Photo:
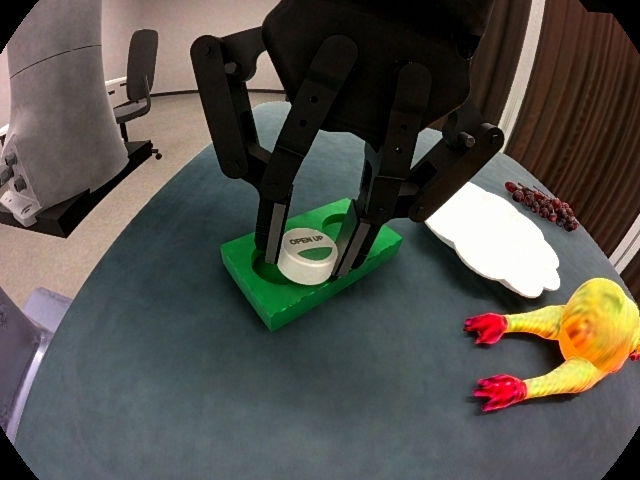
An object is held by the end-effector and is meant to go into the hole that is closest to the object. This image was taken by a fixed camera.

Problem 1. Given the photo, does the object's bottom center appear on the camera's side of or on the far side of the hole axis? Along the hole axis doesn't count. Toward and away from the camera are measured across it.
Camera's side
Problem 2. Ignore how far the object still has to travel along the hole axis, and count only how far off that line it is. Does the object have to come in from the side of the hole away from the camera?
No
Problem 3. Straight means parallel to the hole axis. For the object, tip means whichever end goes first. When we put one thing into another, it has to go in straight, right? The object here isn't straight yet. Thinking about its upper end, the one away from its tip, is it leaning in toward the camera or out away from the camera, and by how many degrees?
Out away from the camera, 4 degrees.
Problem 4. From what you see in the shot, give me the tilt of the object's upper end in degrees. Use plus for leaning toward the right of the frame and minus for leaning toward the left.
8°
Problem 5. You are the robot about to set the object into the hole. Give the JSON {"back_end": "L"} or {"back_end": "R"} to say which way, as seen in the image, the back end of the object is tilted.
{"back_end": "R"}
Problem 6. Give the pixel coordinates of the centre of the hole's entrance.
(282,259)
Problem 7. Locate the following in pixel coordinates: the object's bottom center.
(304,263)
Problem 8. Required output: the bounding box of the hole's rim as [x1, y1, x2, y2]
[250, 238, 314, 284]
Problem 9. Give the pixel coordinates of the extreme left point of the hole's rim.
(251,256)
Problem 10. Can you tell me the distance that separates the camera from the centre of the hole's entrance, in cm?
14.8 cm
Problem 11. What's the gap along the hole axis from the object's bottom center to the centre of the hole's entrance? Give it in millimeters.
2.8 mm
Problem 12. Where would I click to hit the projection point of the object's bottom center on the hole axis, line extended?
(282,256)
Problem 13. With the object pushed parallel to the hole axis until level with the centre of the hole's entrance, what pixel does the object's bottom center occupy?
(304,267)
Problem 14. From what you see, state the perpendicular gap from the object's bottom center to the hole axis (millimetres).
13.4 mm
